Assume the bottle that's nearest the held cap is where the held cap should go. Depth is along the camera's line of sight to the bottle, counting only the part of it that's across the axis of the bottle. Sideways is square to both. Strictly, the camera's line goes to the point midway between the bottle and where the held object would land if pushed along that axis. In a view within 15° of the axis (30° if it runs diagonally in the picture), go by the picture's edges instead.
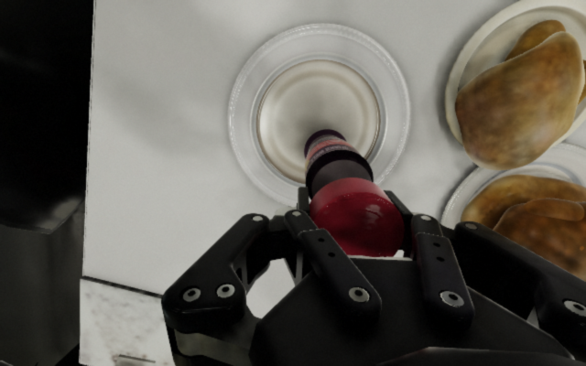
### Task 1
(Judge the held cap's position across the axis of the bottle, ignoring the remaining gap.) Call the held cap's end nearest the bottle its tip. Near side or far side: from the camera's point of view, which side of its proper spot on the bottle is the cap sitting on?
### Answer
Far side
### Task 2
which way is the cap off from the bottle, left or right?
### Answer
left
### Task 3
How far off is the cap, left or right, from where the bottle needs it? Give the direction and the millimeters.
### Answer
2.5 mm left
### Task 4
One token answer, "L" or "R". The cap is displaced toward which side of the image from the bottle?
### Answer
L
